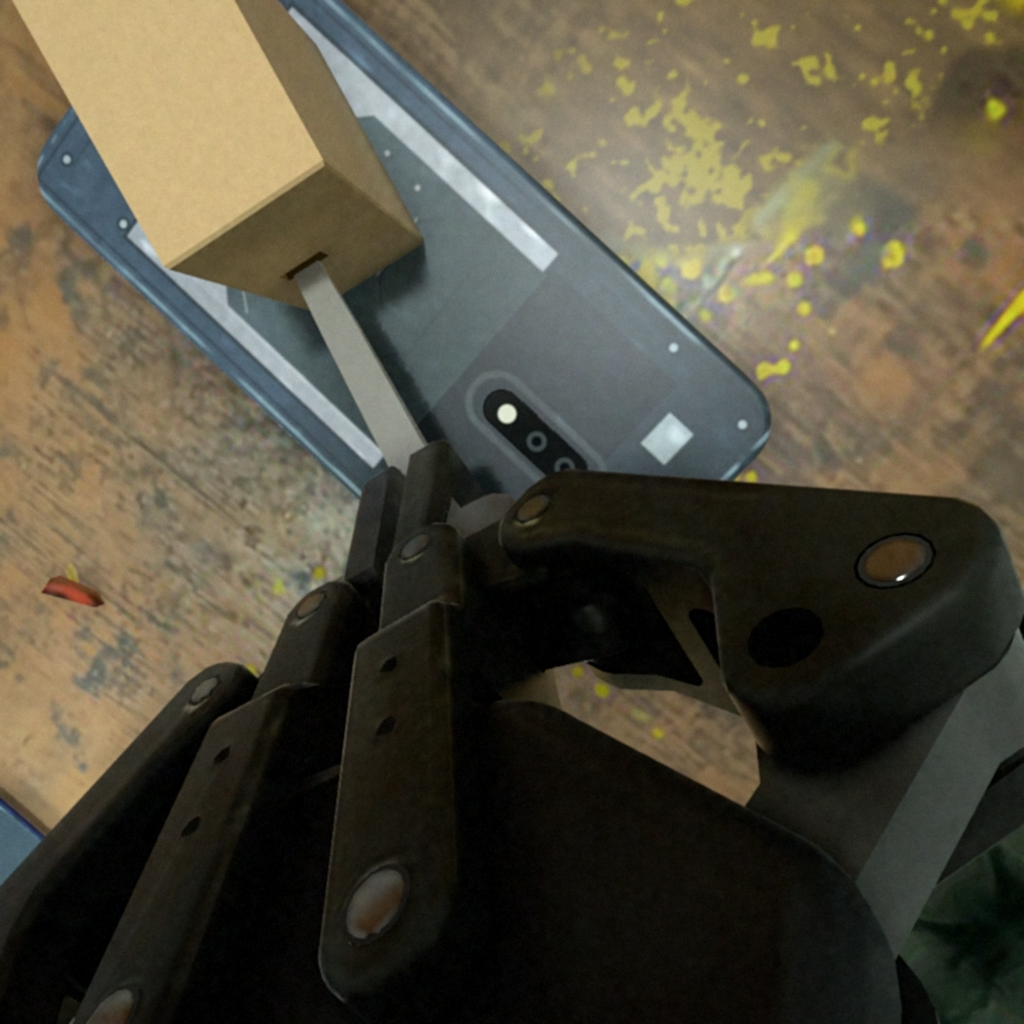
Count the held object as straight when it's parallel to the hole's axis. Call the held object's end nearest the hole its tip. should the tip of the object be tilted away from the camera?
no
